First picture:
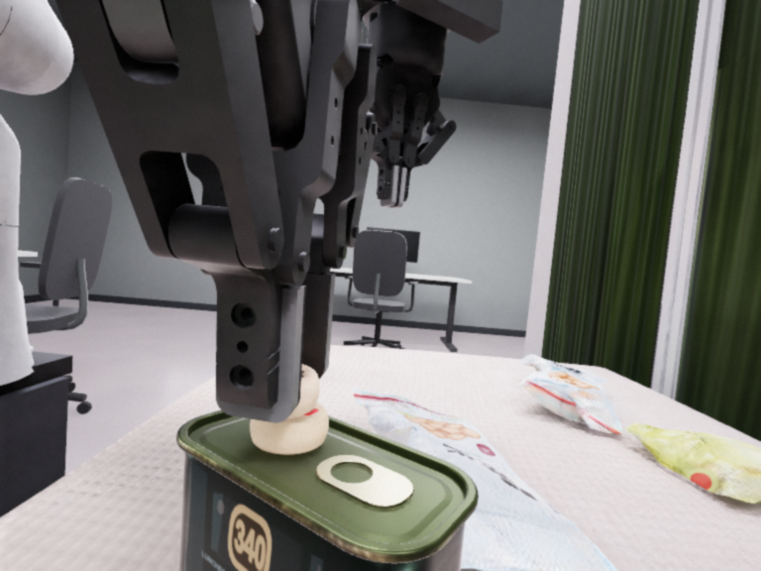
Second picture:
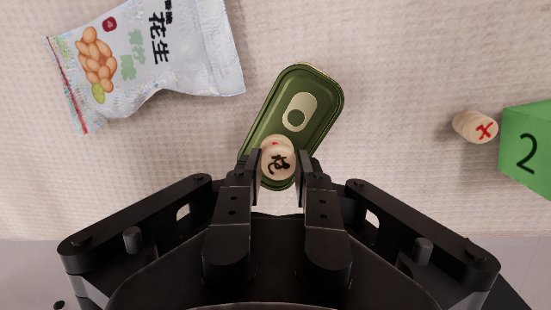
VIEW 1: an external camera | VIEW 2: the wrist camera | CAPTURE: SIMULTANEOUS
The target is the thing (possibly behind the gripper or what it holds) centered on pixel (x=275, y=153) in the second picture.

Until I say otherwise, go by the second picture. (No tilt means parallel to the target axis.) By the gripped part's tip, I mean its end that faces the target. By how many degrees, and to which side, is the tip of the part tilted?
6° to the left
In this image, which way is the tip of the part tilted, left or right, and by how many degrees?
Left, 6 degrees
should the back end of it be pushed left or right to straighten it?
left
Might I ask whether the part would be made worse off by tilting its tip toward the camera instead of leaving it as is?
No
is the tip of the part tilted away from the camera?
yes
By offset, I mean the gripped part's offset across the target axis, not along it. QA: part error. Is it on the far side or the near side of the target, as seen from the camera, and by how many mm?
Far side, 3 mm
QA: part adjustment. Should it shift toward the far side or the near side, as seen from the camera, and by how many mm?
Near side, 3 mm
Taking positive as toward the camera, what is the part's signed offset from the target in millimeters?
-3 mm
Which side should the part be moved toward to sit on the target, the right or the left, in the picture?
left
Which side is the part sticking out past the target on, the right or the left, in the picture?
right
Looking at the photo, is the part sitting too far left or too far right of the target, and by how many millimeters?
Too far right, 3 mm
